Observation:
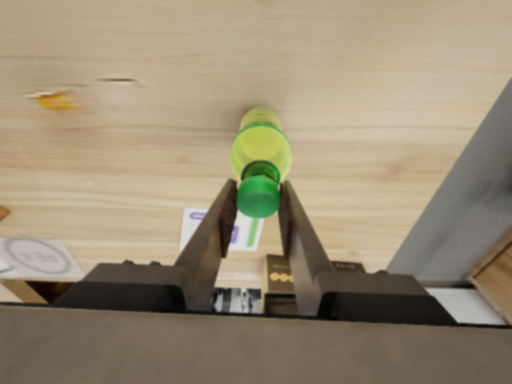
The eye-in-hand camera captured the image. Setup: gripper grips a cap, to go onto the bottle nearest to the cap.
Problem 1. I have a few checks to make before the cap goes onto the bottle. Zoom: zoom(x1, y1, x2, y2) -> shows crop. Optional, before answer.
zoom(200, 120, 300, 220)
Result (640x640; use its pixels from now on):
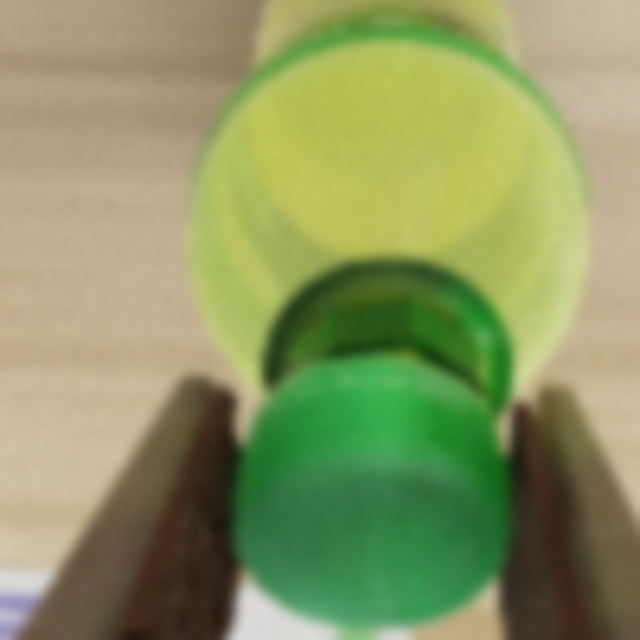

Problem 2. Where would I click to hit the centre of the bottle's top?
[387, 429]

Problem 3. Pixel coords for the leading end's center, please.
[373, 452]

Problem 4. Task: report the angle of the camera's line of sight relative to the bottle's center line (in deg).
30.4°

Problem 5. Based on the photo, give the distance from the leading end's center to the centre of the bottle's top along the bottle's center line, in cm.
0.55 cm

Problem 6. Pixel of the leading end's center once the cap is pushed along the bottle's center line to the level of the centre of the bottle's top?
[373, 428]

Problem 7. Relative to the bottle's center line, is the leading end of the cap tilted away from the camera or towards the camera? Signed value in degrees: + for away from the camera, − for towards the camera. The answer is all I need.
-13.4

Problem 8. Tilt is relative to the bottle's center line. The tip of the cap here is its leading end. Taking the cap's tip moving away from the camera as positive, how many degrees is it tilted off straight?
-13.4°

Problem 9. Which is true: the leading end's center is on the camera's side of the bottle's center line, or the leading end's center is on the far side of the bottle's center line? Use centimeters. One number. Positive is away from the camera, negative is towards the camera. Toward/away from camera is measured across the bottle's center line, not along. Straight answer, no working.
-0.02

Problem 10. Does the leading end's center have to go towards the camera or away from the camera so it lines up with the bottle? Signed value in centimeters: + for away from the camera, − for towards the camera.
0.02
